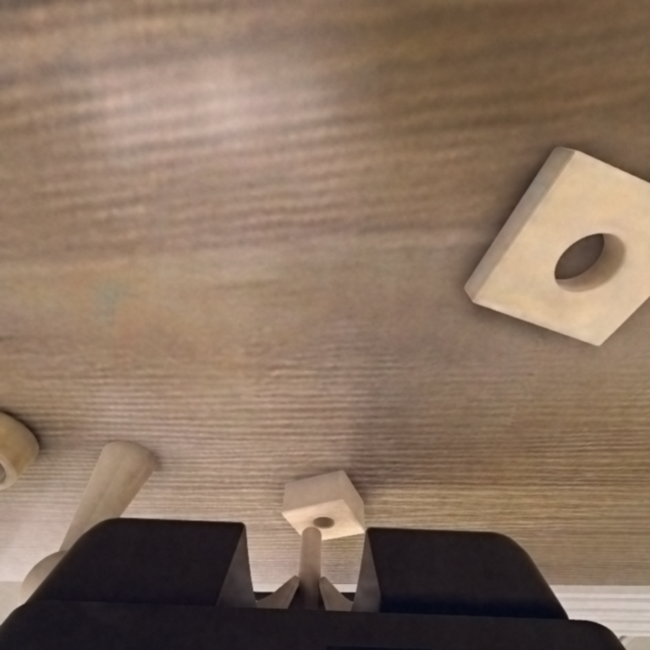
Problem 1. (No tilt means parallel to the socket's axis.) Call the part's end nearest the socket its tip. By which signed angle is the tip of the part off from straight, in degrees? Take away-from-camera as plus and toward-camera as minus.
+18°

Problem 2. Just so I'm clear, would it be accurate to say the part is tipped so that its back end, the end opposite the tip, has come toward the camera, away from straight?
Yes

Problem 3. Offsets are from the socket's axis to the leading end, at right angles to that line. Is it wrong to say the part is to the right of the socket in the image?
Yes
